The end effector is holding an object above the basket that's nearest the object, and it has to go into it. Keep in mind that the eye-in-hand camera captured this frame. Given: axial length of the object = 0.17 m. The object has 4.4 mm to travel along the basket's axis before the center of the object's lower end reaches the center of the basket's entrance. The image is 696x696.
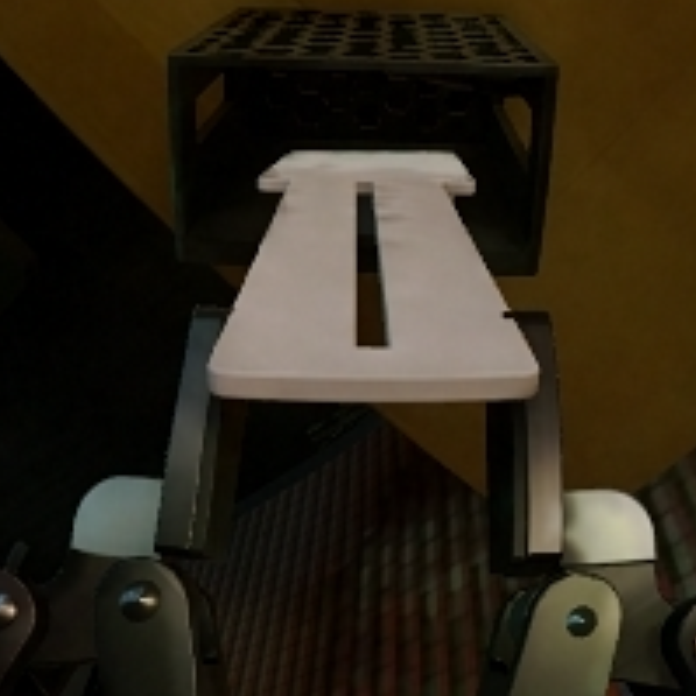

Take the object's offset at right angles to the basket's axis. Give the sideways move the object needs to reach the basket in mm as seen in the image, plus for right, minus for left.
-5.9 mm
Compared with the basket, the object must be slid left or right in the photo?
Left
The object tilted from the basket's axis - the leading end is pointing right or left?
left
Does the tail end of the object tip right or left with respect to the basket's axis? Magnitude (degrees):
right, 2°
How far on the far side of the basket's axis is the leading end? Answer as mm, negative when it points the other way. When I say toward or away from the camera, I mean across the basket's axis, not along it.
+8.9
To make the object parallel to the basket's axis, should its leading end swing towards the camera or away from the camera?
towards
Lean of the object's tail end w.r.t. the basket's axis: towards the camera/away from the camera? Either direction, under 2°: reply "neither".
towards
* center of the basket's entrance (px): (358, 161)
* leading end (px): (372, 192)
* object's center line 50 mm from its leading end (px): (377, 227)
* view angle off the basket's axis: 19°
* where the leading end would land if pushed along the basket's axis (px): (373, 188)
